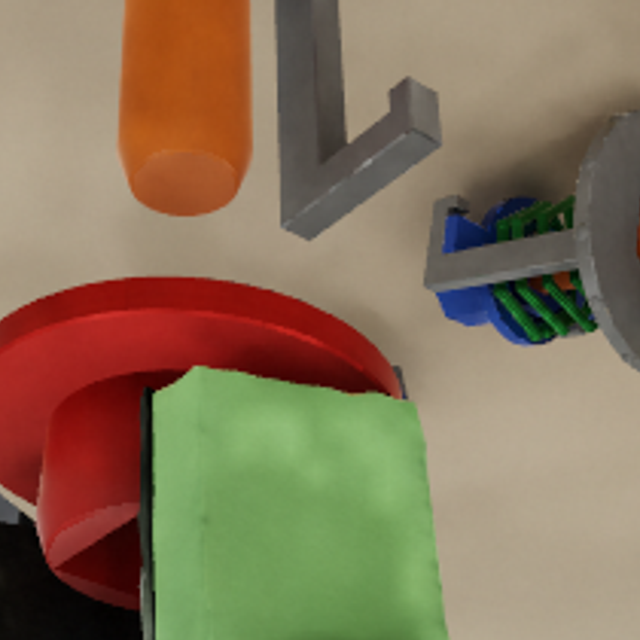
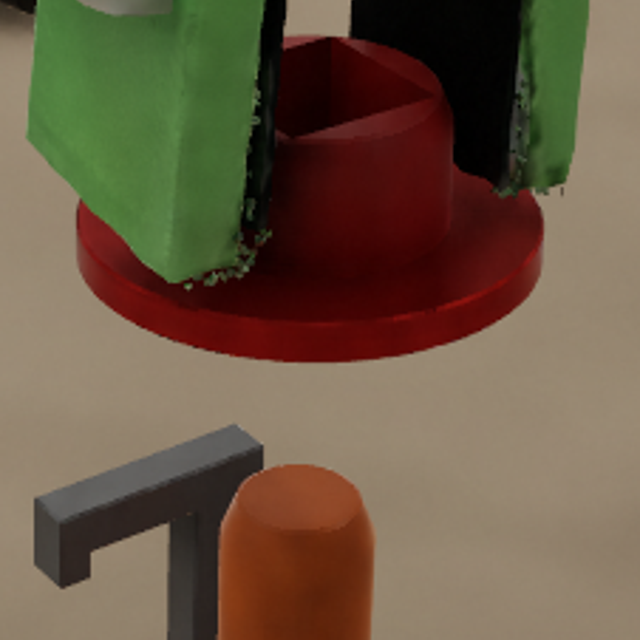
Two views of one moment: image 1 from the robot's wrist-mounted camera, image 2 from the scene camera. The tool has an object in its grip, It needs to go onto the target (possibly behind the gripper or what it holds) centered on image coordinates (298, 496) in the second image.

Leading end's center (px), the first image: (182, 406)
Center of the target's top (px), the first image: (183, 185)
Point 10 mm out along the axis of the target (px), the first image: (181, 267)
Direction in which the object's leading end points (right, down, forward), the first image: [0.04, -0.83, 0.55]
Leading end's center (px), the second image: (309, 257)
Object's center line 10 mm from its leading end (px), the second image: (311, 151)
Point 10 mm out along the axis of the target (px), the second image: (301, 402)
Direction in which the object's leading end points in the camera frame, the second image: [-0.02, 0.85, 0.52]
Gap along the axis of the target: 25.1 mm
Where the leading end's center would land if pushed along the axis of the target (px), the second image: (301, 498)
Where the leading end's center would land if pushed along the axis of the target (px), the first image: (186, 186)
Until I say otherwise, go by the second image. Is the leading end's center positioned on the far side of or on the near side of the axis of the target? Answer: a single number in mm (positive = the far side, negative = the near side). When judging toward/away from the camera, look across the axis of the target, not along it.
-0.3
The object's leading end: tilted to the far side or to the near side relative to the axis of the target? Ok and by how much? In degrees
5° to the near side
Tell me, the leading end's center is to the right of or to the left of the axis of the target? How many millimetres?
0.2 mm right
